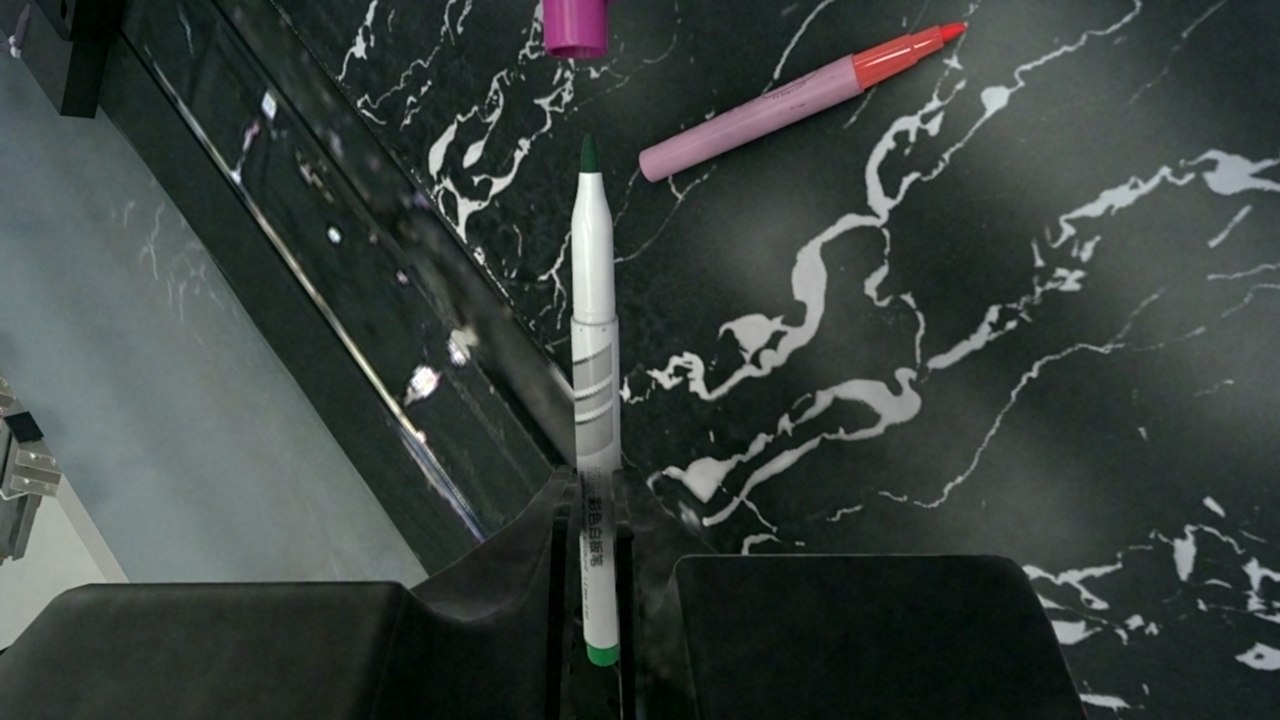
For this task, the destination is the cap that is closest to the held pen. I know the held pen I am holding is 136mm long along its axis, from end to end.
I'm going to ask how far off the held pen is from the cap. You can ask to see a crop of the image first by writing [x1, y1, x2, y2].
[440, 30, 720, 310]
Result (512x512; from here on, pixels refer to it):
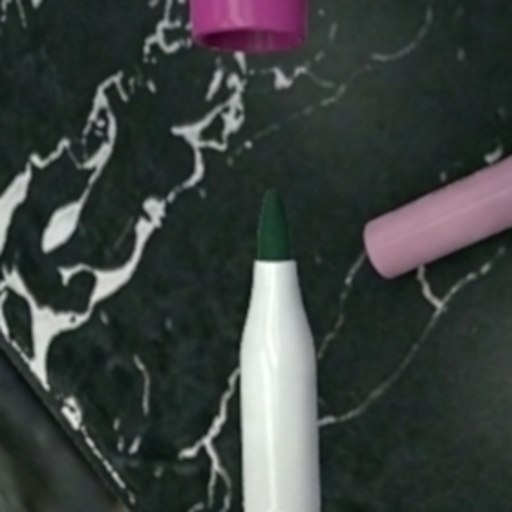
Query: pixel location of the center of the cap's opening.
(250, 40)
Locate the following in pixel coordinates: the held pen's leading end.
(273, 189)
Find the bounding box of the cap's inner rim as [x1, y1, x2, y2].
[200, 29, 298, 50]
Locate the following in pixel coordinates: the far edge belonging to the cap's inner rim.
(250, 51)
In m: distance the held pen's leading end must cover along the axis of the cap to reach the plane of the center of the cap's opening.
0.0129 m
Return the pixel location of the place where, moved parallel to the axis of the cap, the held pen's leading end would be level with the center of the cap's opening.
(268, 49)
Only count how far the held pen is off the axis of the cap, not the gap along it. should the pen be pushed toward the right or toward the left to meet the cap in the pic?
toward the left
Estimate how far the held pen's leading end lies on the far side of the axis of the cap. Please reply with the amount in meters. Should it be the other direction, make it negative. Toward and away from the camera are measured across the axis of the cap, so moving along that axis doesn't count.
+0.0040
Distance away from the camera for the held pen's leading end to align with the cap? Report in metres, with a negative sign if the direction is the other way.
-0.0040
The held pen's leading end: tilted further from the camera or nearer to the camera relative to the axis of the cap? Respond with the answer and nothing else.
Nearer
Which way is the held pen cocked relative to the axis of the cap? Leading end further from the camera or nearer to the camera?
Nearer
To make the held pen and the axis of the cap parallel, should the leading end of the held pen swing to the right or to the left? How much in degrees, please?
0 degrees
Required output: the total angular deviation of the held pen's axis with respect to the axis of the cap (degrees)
9
